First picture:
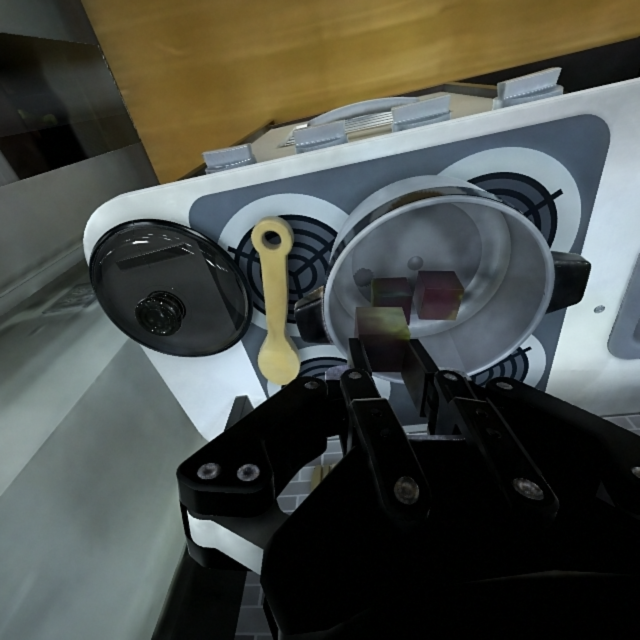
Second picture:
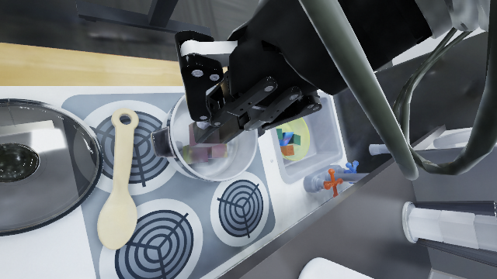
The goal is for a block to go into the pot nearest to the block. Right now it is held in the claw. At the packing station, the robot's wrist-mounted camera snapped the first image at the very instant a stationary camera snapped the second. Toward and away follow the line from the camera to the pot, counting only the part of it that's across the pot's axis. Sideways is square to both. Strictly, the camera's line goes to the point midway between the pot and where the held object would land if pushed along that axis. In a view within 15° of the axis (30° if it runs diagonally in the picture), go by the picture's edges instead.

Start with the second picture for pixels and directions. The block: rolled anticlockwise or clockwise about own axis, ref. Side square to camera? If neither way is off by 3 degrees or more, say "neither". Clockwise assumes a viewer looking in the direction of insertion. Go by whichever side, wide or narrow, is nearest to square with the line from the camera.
Clockwise

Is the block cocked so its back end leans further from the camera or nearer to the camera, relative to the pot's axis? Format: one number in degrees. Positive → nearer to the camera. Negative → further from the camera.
-2

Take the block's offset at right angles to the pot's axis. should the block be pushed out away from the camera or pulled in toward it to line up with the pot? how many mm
pushed out away from the camera, 32.3 mm

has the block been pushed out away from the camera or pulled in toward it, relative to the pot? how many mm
pulled in toward the camera, 32.3 mm
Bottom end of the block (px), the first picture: (376, 325)
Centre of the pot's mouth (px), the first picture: (433, 309)
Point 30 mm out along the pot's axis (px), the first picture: (447, 343)
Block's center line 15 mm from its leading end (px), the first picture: (380, 341)
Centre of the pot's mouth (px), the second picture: (220, 131)
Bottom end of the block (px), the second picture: (199, 136)
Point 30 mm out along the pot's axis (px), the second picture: (233, 127)
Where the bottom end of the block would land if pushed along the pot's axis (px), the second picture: (197, 137)
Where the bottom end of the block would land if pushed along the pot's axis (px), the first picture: (376, 319)
